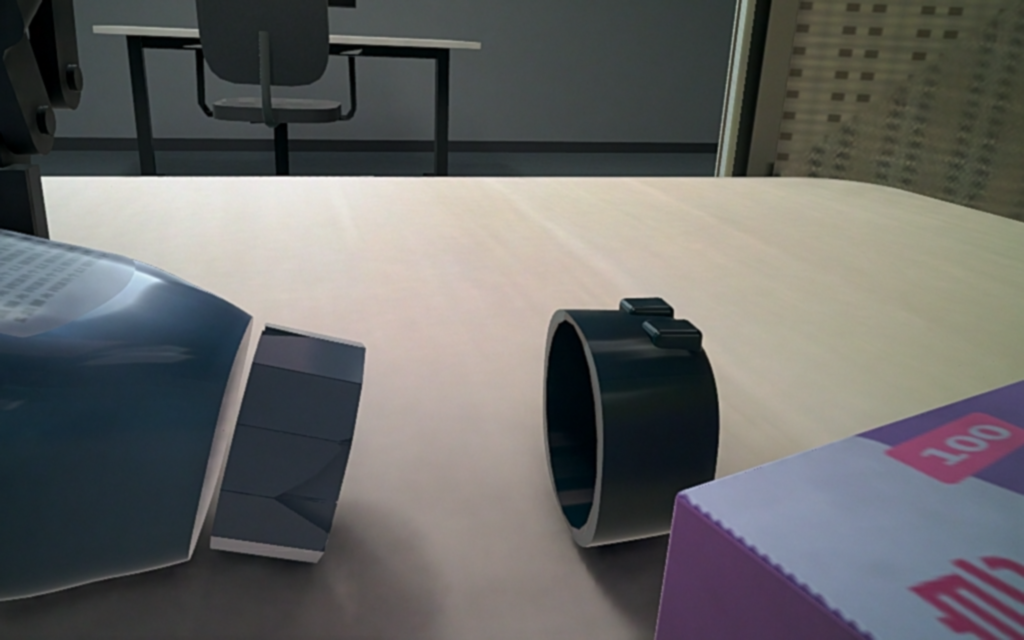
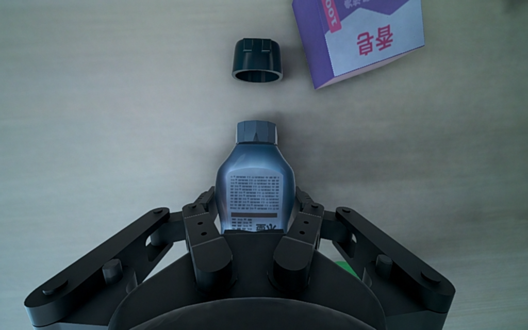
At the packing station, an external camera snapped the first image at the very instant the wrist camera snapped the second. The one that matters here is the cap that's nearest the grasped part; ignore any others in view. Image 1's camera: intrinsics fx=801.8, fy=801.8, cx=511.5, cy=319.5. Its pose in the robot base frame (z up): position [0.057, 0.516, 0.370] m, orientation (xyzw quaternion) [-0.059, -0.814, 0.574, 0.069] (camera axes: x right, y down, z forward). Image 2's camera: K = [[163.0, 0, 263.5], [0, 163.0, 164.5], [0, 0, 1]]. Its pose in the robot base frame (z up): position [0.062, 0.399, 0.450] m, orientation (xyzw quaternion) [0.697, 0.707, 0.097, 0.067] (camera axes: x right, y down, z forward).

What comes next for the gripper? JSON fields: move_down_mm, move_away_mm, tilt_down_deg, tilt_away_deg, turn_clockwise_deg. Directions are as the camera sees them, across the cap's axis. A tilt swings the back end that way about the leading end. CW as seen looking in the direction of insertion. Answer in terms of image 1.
{"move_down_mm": -2.2, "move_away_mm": -1.4, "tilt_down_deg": 14, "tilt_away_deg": 7, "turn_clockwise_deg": 0}
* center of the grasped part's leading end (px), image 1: (341, 449)
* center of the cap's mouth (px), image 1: (568, 423)
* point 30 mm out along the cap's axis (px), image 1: (387, 433)
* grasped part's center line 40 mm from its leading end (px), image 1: (72, 399)
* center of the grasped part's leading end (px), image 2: (256, 125)
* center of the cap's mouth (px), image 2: (257, 77)
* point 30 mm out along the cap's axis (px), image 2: (257, 116)
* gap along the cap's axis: 37.4 mm
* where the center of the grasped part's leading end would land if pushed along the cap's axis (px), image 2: (257, 78)
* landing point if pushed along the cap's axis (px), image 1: (567, 436)
